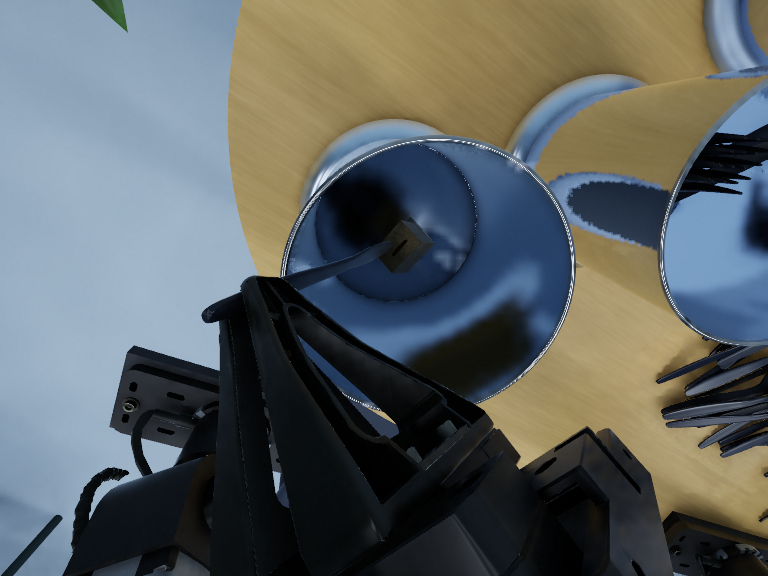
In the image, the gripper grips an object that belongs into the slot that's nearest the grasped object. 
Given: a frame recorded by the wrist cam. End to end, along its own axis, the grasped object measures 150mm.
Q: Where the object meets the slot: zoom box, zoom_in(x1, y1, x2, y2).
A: zoom_in(330, 190, 430, 290)
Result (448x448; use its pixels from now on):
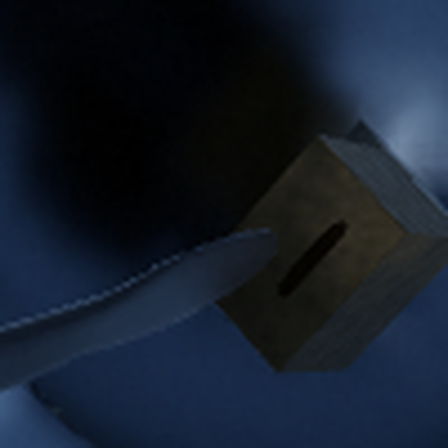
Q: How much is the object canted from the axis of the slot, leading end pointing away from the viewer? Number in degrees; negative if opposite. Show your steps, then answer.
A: Leading end at (265, 257)
50 mm back along its center line: (123, 308)
If it were straight, that would be at (69, 243)
The difference has a component of 53.9 px toward the viewer
At about 7.67 px/mm, that's 53.9 / 7.67 = 7.0 mm
Its back end leans asin(7.0 / 50) = 8° that way, so its leading end points away from the viewer
Answer: 8
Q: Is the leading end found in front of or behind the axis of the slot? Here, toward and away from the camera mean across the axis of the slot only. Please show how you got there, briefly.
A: Leading end at (265, 257), slot at (311, 258)
Gap along the axis ≈ 11.6 mm
Pushed straight in, it lands at (301, 260)
Its miss has a component of 10.0 px away from the viewer
Scale that way ≈ 6.35 px/mm
Offset = 10.0 / 6.35 = 1.6 mm
Answer: behind
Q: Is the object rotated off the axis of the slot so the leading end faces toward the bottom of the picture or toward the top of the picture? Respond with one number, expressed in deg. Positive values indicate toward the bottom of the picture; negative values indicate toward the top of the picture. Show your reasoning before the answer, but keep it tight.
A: Leading end at (265, 257)
50 mm back along its center line: (123, 308)
If it were straight, that would be at (69, 243)
The difference has a component of 60.1 px toward the bottom of the picture
At about 9.0 px/mm, that's 60.1 / 9.0 = 6.7 mm
Its back end leans asin(6.7 / 50) = 8° that way, so its leading end points toward the top of the picture
Answer: -8
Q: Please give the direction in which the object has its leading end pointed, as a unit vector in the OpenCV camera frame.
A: [0.33, -0.21, 0.92]
